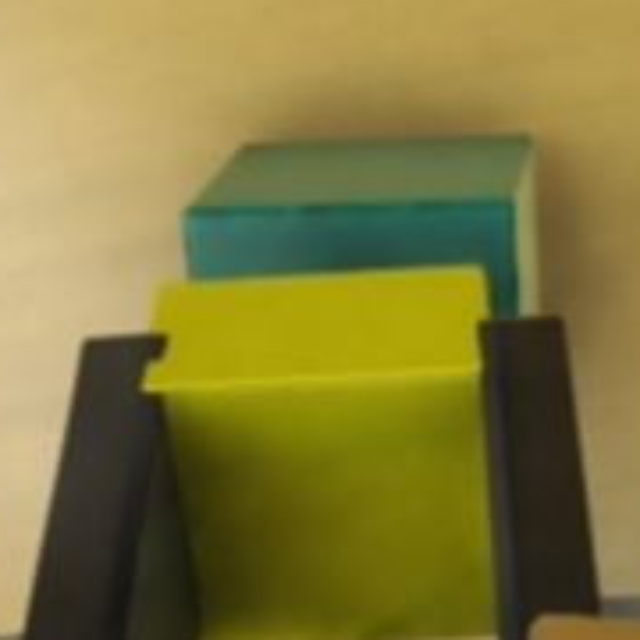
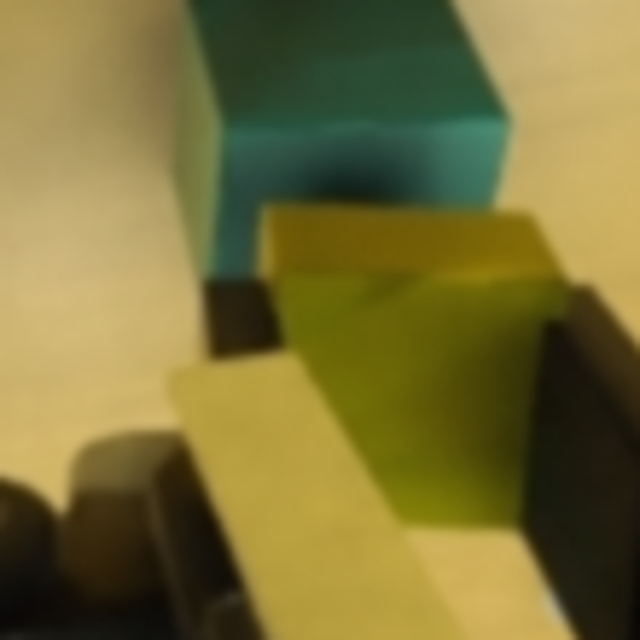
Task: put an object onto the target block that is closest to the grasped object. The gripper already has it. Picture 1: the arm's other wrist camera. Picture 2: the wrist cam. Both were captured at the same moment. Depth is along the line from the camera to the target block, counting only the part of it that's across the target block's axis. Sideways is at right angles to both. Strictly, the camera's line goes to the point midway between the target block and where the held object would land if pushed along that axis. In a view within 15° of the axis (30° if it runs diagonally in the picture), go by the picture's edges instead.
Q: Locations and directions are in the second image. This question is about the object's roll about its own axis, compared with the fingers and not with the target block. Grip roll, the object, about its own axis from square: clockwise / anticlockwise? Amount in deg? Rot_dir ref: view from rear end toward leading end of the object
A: clockwise, 1°
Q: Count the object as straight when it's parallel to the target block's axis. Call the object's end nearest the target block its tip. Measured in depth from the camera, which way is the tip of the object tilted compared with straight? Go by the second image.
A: Away from the camera
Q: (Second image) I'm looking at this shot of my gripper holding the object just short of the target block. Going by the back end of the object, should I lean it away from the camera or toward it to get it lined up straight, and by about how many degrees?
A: Away from the camera, 17°
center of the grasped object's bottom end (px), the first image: (332, 407)
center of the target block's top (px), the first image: (356, 356)
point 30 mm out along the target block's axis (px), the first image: (299, 484)
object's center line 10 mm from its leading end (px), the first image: (331, 482)
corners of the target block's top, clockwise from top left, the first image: (177, 208), (515, 197), (528, 499), (208, 503)
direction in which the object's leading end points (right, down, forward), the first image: [-0.02, -0.61, 0.79]
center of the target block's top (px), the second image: (354, 231)
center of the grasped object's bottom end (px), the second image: (385, 328)
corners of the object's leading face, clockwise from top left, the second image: (262, 200), (534, 210), (502, 449), (244, 439)
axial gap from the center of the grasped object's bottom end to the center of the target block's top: 14.2 mm
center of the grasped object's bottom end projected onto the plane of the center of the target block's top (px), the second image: (353, 233)
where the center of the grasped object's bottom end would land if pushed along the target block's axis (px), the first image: (356, 353)
